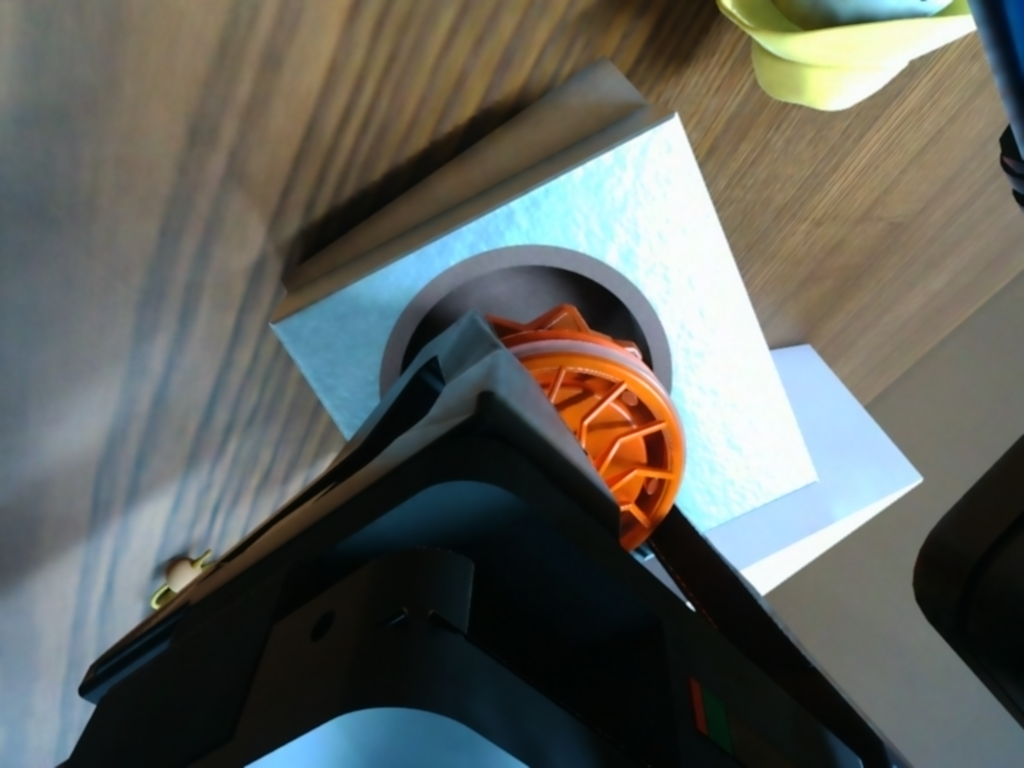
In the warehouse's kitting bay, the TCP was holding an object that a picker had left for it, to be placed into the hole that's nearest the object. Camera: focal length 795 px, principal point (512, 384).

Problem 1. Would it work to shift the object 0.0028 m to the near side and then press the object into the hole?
No. Tilt the object's tail end 4.3° to the near side, pivoting on its leading end. Then make that move, and slide it straight in.

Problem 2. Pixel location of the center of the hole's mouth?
(527, 389)

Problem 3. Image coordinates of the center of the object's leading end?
(534, 414)

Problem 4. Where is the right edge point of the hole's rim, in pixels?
(651, 358)

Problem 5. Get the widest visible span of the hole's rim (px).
255 px

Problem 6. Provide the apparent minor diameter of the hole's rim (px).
232 px

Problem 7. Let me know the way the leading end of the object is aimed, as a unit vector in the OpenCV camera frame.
[-0.12, -0.45, 0.88]

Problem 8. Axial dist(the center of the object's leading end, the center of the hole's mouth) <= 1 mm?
No

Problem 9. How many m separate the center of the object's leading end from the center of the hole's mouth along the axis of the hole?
0.0072 m

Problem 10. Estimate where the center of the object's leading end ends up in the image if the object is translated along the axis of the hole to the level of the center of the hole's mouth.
(531, 400)
